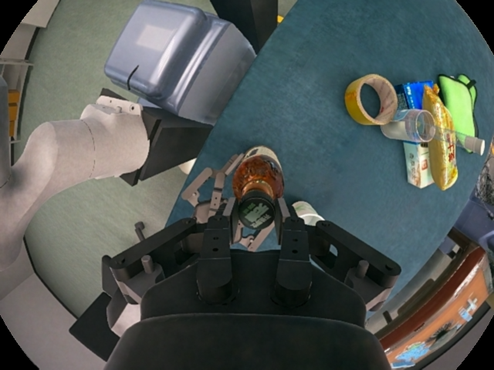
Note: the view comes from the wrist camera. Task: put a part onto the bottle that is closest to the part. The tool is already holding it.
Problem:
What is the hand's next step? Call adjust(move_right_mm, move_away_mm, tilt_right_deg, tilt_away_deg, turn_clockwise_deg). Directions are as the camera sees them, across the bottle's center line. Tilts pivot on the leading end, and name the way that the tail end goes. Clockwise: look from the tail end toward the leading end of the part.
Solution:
adjust(-1.7, 0.1, -4, 0, 0)
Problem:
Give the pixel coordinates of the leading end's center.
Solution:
(256, 206)
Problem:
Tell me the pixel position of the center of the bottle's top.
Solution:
(255, 200)
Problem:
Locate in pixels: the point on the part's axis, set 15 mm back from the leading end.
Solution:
(256, 213)
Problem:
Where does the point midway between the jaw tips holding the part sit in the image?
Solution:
(256, 212)
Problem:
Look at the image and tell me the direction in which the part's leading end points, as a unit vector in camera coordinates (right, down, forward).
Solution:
[0.06, -0.29, 0.95]
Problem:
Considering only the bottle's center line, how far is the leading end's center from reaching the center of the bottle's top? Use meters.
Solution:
Hard to tell at this size: probably 0.0110 to 0.0300 m. A closer look would help.
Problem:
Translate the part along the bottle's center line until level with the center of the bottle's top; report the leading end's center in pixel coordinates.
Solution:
(257, 200)
